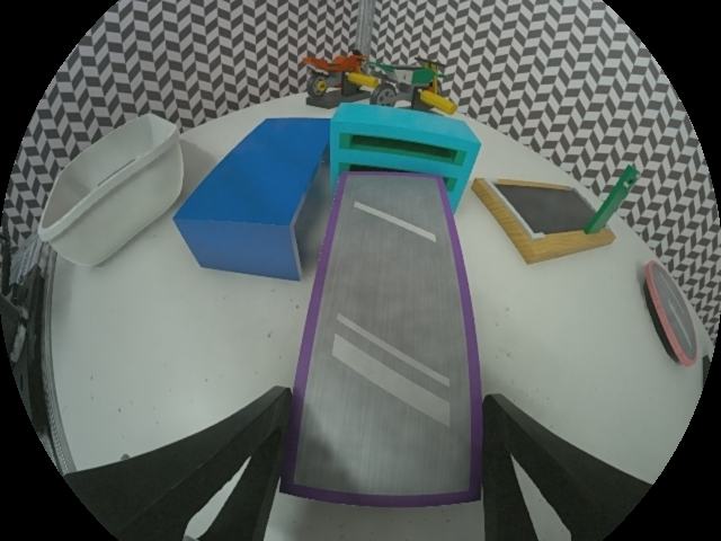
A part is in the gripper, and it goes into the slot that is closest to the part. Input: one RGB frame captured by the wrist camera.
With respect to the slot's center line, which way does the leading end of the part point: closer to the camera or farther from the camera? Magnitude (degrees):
Closer, 1 degree
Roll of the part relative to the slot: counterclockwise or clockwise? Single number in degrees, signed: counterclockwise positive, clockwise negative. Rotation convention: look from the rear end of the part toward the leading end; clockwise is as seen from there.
7
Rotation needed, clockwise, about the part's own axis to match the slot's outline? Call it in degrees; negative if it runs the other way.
7
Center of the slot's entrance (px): x=398, y=176
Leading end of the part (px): x=391, y=177
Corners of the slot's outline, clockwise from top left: x=348, y=164, x=448, y=178, x=444, y=189, x=347, y=176
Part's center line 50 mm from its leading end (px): x=392, y=226
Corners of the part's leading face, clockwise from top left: x=341, y=171, x=441, y=174, x=440, y=185, x=342, y=182
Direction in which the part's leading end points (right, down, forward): [0.08, -0.81, 0.59]
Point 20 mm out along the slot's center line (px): x=399, y=191
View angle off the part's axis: 32 degrees
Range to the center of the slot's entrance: 18.0 cm
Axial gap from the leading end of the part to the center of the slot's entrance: 2.0 mm
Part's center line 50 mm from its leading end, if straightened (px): x=392, y=225
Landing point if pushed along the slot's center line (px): x=391, y=175
